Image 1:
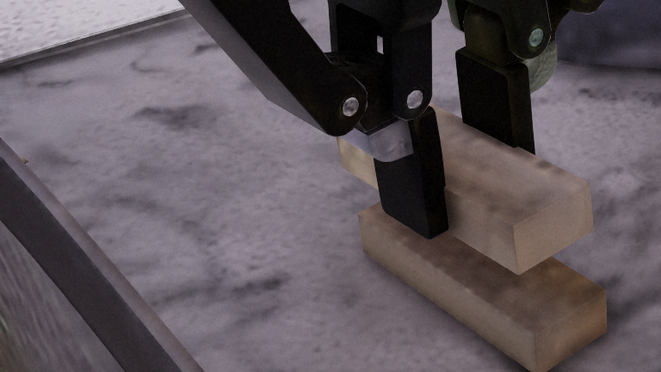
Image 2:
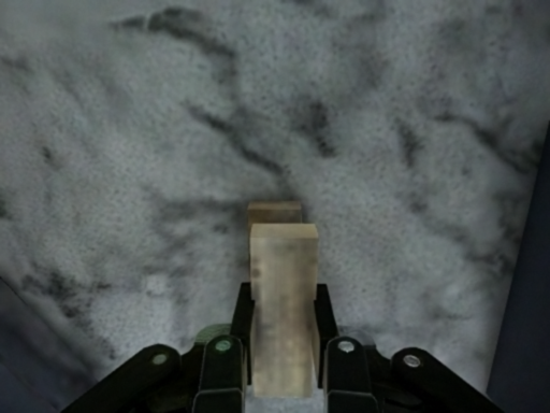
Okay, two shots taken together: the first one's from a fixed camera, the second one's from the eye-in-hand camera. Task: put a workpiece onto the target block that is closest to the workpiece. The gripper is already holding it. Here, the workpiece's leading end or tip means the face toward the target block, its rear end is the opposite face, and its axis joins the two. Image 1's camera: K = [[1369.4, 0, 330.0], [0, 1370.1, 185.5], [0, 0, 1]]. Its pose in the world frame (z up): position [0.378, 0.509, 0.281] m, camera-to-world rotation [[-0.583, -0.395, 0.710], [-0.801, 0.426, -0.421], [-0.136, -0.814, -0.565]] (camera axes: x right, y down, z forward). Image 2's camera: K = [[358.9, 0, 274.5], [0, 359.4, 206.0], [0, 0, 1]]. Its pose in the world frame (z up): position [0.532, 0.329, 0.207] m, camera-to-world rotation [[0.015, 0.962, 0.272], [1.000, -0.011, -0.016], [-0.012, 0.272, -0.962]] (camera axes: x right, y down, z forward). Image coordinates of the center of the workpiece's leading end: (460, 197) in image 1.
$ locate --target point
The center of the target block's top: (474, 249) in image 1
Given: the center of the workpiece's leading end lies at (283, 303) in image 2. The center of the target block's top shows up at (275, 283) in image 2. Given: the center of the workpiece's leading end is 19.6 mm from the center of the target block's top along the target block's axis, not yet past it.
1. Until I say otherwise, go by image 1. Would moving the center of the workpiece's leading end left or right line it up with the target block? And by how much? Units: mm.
Right, 2.5 mm

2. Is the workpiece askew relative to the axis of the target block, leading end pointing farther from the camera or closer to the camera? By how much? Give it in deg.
Closer, 3°

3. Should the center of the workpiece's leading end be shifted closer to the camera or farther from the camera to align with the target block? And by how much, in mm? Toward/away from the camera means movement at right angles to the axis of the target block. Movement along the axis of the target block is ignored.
Farther, 2.6 mm

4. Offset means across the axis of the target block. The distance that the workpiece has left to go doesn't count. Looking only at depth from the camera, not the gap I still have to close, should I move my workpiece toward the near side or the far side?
Toward the far side.
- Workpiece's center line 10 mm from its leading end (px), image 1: (455, 166)
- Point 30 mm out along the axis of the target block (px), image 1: (465, 159)
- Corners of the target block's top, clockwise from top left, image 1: (355, 213), (423, 175), (608, 289), (534, 336)
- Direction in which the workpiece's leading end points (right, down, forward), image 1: [0.17, 0.83, 0.52]
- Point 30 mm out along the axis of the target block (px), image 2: (274, 318)
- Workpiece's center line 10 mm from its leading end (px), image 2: (283, 317)
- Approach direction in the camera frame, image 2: [0.01, -0.27, 0.96]
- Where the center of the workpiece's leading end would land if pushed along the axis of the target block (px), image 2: (282, 282)
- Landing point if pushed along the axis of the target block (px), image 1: (466, 255)
